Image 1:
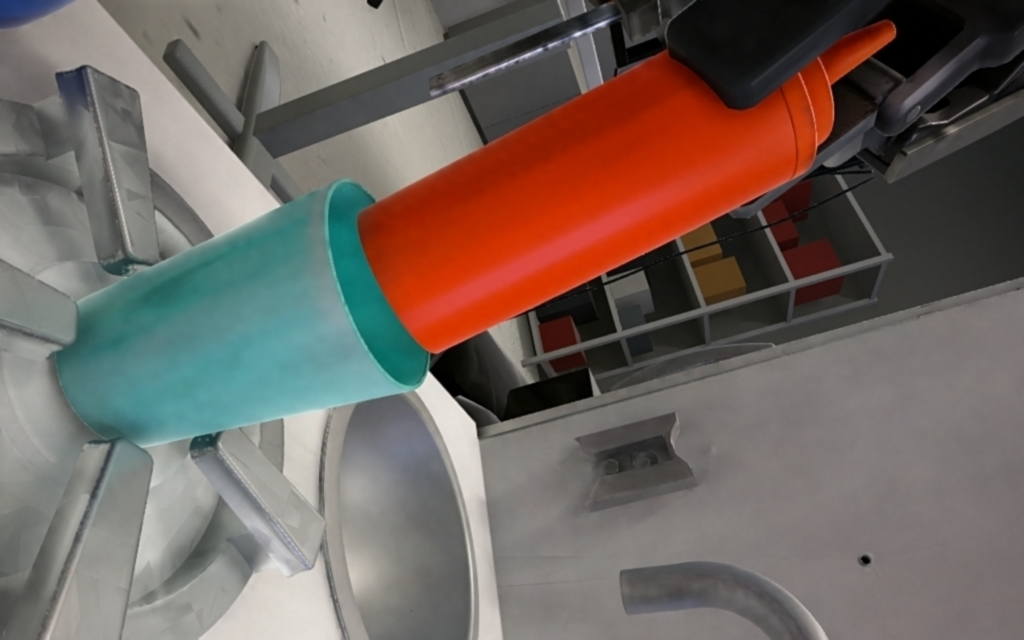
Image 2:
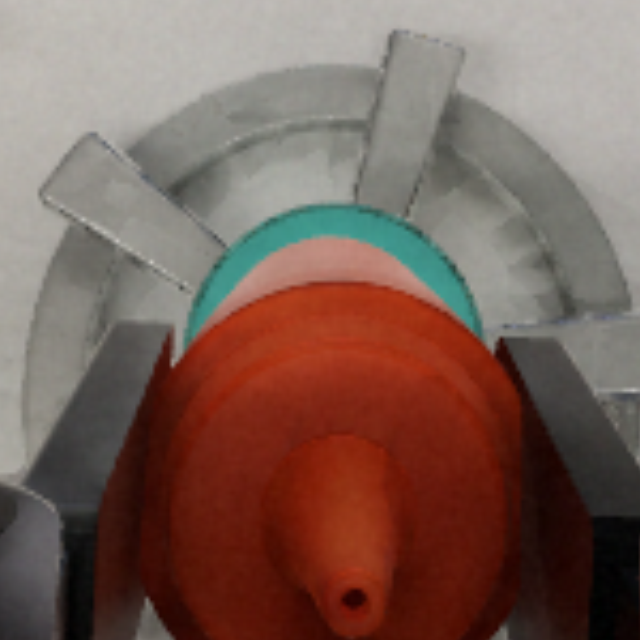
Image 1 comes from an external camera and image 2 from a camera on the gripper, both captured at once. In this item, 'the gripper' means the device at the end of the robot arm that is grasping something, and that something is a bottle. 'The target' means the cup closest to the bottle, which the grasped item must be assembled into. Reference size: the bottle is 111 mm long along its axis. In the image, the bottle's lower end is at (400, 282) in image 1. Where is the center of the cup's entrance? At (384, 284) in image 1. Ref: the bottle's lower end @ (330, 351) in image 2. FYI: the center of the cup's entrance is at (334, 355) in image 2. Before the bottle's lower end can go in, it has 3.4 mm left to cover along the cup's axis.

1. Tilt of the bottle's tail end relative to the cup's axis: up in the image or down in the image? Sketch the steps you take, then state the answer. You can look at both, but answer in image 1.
Leading end at (400, 282)
50 mm back along its center line: (609, 175)
If it were straight, that would be at (623, 209)
The difference has a component of 36.8 px up in the image
At about 4.9 px/mm, that's 36.8 / 4.9 = 7.5 mm
Its tail end leans asin(7.5 / 50) = 9° that way, so its leading end points down in the image
Final answer: up
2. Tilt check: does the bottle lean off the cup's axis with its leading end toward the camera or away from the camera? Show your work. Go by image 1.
If it were straight, the bottle would be seen about 72° from end-on
It's seen about 76° from end-on
Its tail end leans 76 - 72 = 4° away from the camera, so its leading end points toward the camera
Final answer: toward
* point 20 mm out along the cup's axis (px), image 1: (469, 256)
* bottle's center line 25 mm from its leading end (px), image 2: (330, 378)
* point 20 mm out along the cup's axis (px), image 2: (334, 350)
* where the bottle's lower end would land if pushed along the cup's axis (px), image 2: (330, 352)
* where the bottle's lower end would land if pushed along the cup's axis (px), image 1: (386, 287)
